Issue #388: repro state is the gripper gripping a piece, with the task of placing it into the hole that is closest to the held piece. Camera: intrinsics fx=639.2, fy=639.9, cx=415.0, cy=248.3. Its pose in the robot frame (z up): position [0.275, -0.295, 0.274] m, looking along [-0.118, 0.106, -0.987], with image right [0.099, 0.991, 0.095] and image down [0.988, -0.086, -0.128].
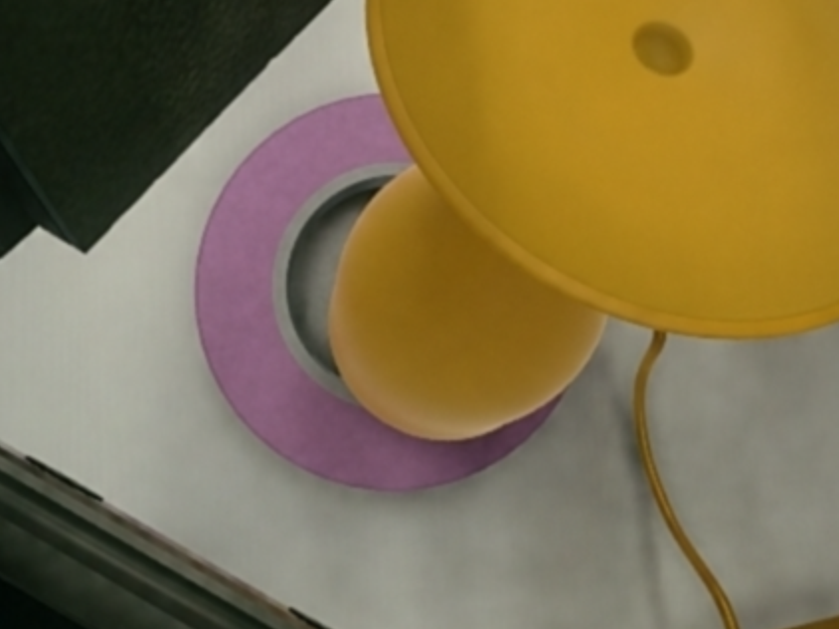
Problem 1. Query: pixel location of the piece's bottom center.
[443, 320]
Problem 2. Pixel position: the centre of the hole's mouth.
[399, 283]
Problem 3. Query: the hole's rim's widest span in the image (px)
224
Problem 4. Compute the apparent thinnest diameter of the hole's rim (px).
221
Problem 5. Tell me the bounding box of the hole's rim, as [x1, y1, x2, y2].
[286, 175, 508, 397]
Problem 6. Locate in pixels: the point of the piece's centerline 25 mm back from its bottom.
[457, 304]
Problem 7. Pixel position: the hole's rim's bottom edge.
[398, 398]
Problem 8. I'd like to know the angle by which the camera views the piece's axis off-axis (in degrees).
15.8
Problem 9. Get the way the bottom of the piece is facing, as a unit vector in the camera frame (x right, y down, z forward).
[-0.13, 0.32, 0.94]
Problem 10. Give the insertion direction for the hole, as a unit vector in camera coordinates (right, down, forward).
[-0.09, 0.13, 0.99]
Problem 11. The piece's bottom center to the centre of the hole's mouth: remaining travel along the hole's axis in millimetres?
Hard to tell from nearly end-on: probably 0 to 23 mm. A look from the side would help.
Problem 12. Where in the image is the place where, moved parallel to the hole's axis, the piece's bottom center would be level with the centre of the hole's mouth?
[440, 321]
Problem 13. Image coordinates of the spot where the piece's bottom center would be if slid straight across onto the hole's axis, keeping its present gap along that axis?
[400, 282]
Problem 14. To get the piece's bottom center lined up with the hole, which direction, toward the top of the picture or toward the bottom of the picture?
Up
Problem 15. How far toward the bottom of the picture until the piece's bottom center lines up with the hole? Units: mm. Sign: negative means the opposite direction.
-14
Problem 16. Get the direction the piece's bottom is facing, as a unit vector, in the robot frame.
[0.19, -0.06, -0.98]
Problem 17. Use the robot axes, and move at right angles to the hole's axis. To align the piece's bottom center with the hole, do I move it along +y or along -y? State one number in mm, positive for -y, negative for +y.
14
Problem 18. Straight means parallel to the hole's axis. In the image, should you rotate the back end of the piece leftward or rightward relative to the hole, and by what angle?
Leftward, 2.2°
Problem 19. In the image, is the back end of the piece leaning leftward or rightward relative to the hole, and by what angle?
Rightward, 2.2°
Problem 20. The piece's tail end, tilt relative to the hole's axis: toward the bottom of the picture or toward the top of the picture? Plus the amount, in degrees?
11.1 degrees up
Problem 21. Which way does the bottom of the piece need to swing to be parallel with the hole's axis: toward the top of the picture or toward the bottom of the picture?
Up
